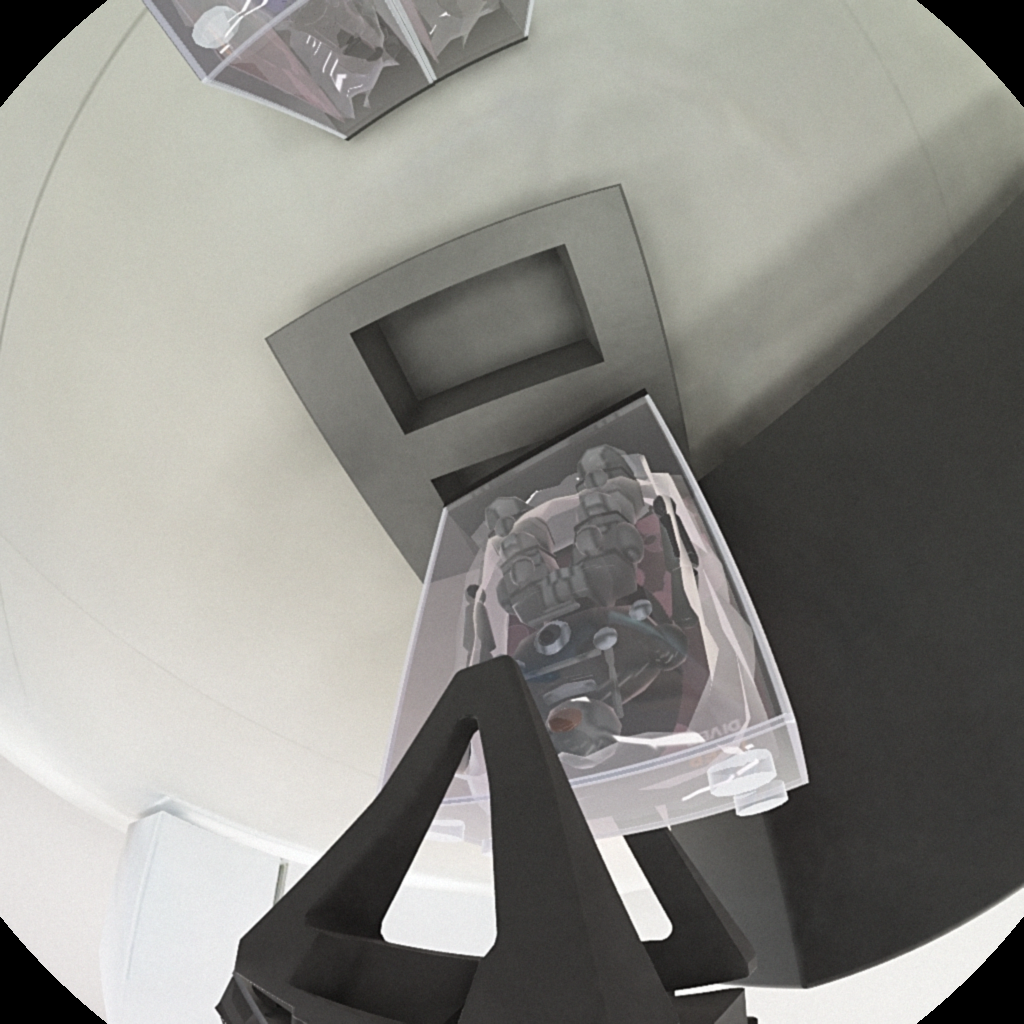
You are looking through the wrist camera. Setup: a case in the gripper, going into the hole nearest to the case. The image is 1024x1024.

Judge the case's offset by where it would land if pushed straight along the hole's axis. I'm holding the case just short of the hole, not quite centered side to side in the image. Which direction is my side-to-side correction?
Leftward.

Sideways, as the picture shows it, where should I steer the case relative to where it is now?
Further left

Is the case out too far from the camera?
No

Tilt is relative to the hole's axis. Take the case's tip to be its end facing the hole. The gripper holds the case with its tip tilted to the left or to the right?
The tip is tilted to the right.

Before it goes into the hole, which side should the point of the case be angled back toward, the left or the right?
It should be angled back toward the left.

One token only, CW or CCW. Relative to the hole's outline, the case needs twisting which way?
CW

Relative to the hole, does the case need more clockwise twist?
Yes.

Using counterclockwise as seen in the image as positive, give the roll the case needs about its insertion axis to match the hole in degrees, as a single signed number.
-13
